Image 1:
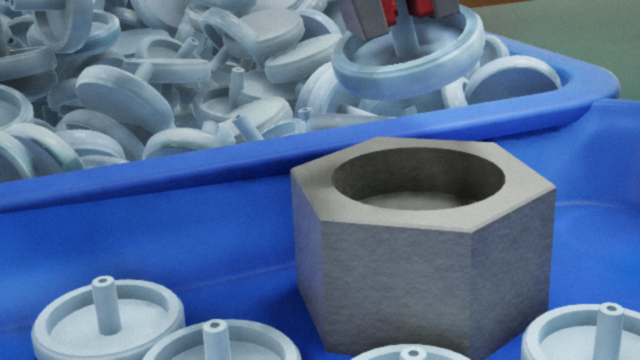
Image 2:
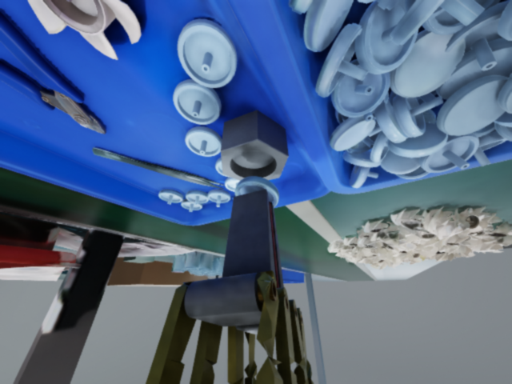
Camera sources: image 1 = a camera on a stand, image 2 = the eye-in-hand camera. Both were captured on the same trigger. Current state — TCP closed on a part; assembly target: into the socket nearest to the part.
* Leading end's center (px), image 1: (410, 63)
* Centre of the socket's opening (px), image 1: (417, 175)
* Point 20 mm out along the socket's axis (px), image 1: (417, 86)
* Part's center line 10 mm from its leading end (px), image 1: (400, 20)
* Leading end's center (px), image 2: (257, 191)
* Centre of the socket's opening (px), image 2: (253, 166)
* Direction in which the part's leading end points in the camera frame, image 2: [0.22, -0.74, 0.64]
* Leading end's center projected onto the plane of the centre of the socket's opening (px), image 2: (257, 164)
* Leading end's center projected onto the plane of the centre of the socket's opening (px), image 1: (411, 170)
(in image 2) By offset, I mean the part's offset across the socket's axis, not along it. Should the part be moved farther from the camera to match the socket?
Yes
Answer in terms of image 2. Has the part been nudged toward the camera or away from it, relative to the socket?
Toward it
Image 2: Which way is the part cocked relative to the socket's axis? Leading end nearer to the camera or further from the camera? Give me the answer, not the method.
Further
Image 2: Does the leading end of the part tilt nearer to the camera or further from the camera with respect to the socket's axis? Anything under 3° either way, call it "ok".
Further
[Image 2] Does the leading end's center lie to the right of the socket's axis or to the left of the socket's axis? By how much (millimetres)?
Right, 3.4 mm
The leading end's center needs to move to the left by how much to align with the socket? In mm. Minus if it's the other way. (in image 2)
3.4
